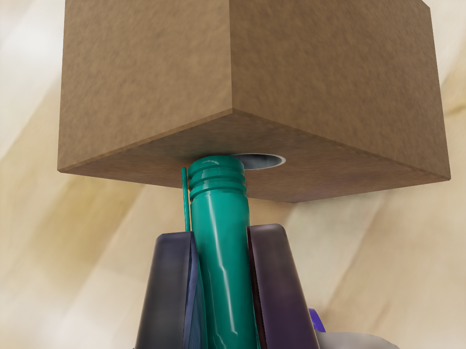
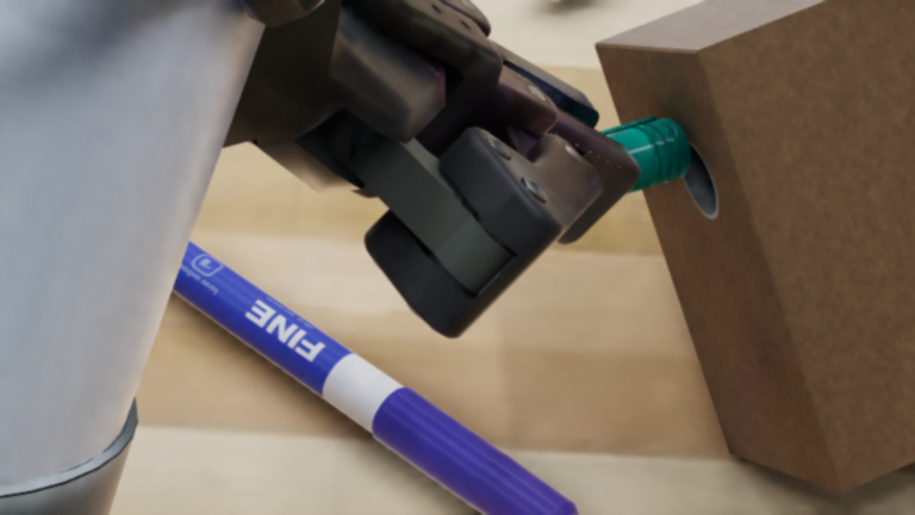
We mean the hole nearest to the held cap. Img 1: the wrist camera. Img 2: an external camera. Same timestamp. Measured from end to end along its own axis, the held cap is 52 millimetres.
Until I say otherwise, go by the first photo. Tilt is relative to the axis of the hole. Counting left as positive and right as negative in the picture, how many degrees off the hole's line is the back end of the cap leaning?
-5°
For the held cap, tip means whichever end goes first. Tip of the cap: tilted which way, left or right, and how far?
5° to the left
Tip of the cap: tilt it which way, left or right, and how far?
5° to the right
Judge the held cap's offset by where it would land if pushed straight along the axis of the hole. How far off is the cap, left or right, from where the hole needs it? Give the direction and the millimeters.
6.8 mm left
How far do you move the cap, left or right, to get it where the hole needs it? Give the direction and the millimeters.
6.8 mm right
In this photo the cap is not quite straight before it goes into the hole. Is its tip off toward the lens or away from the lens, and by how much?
Away from the lens, 13°
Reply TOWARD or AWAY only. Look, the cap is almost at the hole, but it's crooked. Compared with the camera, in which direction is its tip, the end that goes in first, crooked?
AWAY
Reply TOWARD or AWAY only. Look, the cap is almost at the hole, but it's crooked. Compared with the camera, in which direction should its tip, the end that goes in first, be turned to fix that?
TOWARD
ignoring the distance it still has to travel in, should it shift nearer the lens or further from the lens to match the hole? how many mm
further from the lens, 2.8 mm
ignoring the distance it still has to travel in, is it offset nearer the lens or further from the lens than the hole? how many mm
nearer the lens, 2.8 mm
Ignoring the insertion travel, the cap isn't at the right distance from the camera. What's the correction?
Move it farther from the camera.
